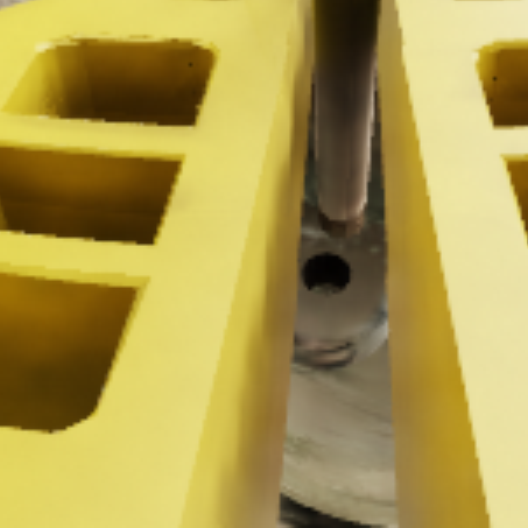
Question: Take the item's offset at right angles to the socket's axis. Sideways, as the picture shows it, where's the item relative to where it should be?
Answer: Too far right
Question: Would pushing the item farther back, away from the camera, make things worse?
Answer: Yes
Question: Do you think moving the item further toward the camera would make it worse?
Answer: No
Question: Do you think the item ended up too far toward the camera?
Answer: No
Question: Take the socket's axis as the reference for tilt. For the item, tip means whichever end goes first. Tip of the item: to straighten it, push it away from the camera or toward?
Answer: Toward
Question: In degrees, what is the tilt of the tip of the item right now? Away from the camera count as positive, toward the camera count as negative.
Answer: +8°
